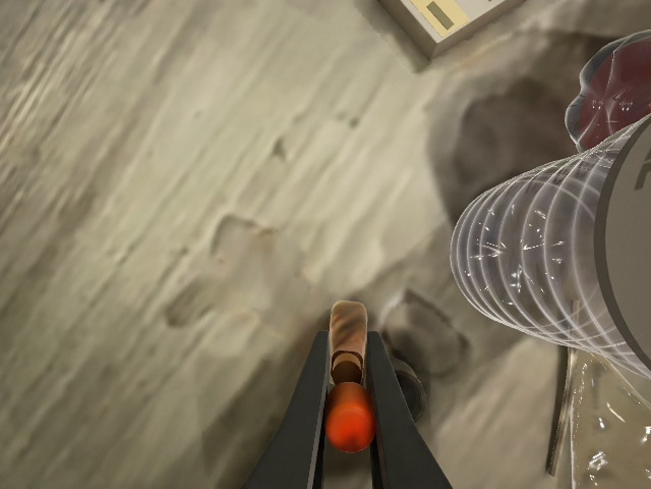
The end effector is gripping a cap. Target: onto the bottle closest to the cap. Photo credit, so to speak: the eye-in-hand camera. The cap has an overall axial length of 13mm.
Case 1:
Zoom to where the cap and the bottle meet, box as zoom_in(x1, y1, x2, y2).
zoom_in(320, 330, 430, 440)
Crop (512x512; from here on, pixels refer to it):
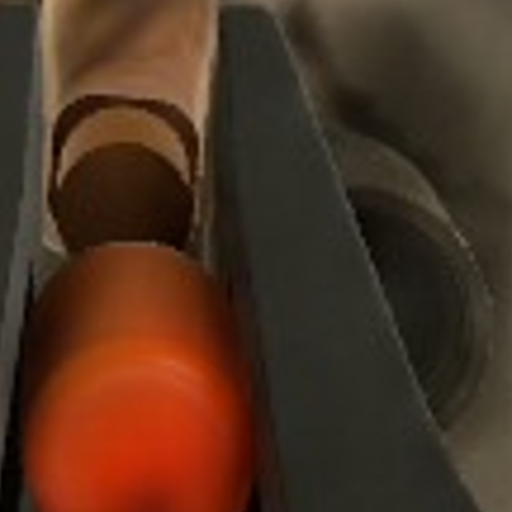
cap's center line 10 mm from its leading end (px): (137, 429)
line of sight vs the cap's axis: 24 deg
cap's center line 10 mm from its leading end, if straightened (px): (134, 417)
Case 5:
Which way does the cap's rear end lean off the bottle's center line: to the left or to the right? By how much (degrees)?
right, 1 deg
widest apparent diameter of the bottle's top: 142 px
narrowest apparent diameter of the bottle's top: 137 px
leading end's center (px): (132, 342)
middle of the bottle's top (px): (123, 212)
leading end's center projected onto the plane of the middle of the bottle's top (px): (130, 248)
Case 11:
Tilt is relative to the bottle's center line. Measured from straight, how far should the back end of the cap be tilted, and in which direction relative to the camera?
3°, toward the camera
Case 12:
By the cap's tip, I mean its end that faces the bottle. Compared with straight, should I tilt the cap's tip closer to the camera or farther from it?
Farther from the camera.
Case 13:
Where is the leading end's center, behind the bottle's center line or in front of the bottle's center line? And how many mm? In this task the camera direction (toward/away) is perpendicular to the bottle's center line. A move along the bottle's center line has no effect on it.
behind, 2.4 mm
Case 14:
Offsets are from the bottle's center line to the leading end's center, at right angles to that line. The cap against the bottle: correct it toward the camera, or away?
toward the camera
